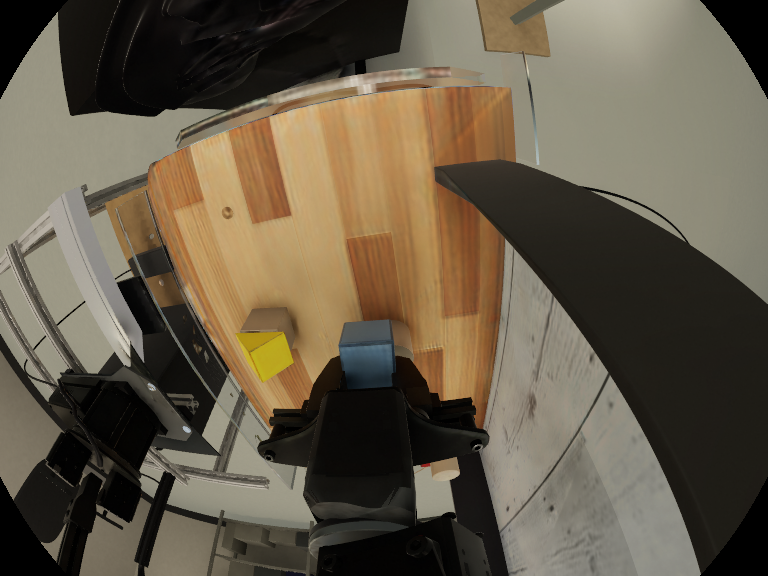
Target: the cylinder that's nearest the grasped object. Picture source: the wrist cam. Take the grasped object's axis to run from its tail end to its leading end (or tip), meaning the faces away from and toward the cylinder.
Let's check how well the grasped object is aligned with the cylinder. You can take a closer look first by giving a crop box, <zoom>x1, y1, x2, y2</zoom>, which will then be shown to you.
<zoom>310, 280, 450, 420</zoom>
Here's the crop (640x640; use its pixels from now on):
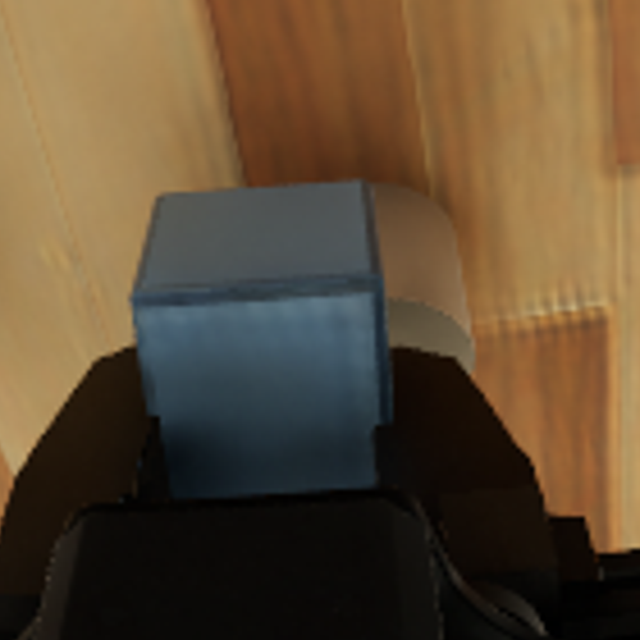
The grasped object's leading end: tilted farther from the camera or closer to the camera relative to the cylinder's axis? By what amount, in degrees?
Farther, 13 degrees
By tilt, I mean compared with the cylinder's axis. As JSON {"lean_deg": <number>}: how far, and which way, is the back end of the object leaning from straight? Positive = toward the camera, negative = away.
{"lean_deg": 13}
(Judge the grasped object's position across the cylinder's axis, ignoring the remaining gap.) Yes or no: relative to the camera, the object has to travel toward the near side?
No
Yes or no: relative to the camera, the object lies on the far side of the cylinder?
No
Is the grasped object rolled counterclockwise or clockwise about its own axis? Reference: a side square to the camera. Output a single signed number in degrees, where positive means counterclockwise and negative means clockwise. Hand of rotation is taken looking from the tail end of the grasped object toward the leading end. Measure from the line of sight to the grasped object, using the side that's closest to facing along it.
6
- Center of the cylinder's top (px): [383, 367]
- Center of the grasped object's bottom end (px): [282, 384]
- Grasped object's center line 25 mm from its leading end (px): [280, 492]
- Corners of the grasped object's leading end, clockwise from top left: [152, 189], [372, 174], [396, 547], [206, 559]
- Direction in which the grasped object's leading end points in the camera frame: [-0.03, -0.30, 0.95]
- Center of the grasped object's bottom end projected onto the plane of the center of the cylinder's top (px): [282, 300]
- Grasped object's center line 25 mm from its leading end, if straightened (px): [283, 525]
